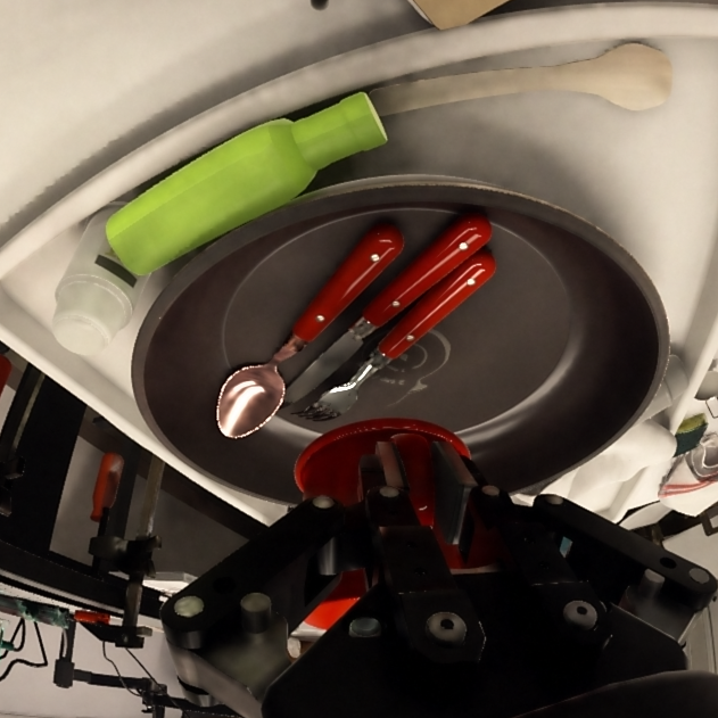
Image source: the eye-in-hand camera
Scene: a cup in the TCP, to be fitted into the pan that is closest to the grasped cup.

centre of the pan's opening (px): [406, 428]
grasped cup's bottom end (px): [383, 468]
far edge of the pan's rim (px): [407, 512]

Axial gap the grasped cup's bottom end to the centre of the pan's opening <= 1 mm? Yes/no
no
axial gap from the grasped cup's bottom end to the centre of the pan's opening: 31.1 mm
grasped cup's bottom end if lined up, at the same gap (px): [410, 477]
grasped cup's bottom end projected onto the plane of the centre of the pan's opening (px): [380, 417]

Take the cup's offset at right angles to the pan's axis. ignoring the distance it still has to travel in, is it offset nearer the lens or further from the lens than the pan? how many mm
nearer the lens, 14.7 mm

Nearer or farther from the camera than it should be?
nearer

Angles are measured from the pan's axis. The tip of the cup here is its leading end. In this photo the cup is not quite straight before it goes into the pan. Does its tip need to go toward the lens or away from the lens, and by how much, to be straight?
Toward the lens, 6°

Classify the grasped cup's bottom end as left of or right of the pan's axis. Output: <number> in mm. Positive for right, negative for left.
-14.3

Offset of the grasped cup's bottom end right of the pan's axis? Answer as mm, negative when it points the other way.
-14.3

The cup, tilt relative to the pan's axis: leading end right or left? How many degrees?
left, 1°

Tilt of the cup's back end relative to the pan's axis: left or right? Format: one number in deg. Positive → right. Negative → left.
1
